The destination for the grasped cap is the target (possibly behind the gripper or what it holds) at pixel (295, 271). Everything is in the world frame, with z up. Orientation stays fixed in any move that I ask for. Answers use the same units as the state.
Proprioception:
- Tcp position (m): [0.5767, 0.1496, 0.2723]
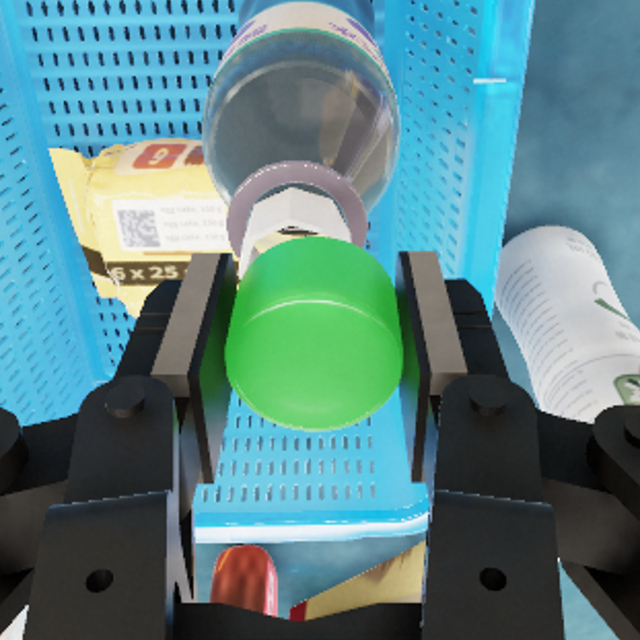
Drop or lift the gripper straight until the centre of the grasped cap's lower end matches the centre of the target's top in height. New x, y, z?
[0.5767, 0.1496, 0.2502]
